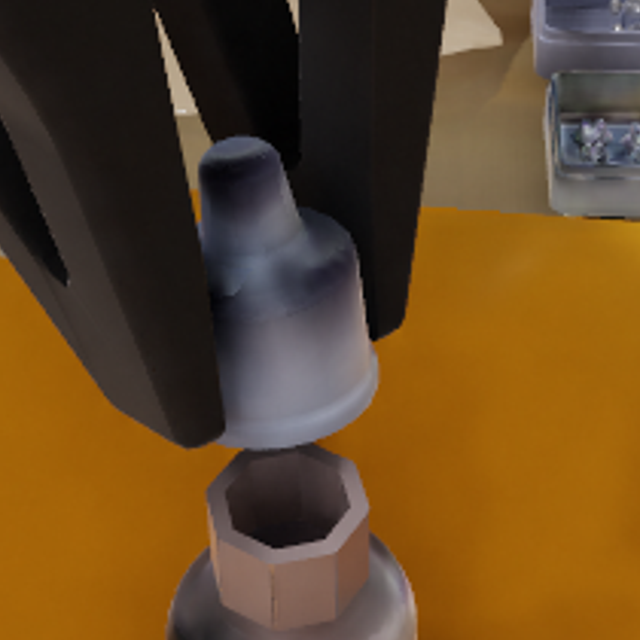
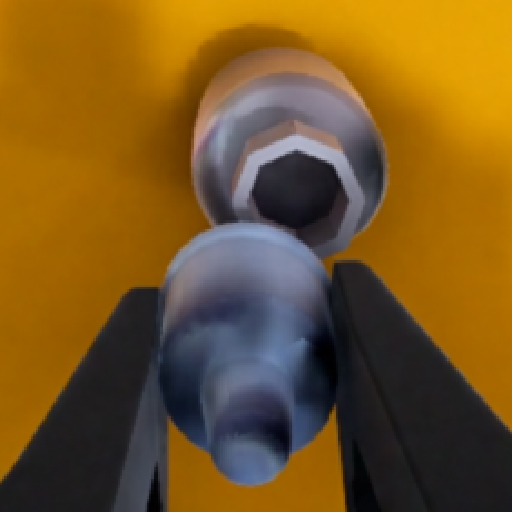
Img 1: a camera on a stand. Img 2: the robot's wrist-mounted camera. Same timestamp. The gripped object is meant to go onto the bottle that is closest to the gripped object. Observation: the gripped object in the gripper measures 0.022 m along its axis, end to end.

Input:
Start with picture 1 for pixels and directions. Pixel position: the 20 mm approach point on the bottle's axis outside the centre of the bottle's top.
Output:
(279, 311)
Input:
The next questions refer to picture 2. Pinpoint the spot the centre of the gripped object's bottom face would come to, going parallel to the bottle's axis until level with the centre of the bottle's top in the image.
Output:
(248, 297)
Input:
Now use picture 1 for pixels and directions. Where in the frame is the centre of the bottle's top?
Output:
(287, 499)
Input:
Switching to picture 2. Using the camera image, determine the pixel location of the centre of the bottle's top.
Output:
(298, 200)
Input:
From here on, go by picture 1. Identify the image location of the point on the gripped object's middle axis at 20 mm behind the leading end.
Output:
(239, 173)
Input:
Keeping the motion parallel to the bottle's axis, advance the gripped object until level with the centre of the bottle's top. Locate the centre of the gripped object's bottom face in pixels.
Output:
(276, 402)
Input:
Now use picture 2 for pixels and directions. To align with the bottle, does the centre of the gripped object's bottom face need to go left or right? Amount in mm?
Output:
right, 5.8 mm
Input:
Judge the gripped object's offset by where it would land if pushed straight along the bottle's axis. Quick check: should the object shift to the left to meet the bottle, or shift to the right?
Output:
It should shift to the right.
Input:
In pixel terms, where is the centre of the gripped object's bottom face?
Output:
(248, 303)
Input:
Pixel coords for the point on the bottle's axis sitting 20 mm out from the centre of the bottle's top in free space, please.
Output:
(311, 264)
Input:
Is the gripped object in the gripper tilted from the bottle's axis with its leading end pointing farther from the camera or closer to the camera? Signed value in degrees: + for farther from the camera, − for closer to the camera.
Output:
-11
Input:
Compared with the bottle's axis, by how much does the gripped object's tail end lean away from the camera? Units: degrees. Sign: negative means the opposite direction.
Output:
11
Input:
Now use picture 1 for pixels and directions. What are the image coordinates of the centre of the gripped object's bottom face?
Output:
(275, 388)
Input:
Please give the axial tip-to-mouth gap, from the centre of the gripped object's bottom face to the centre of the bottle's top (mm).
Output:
1.7 mm
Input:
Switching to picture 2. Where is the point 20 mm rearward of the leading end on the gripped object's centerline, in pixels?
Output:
(251, 440)
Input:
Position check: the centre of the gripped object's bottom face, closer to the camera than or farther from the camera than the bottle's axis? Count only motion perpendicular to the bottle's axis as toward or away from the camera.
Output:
farther
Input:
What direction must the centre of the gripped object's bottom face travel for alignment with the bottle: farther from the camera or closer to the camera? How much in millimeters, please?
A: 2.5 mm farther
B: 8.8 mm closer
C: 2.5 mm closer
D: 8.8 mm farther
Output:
B
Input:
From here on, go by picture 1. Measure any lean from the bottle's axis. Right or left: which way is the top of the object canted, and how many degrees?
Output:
Left, 6 degrees
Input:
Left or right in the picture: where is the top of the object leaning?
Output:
Left
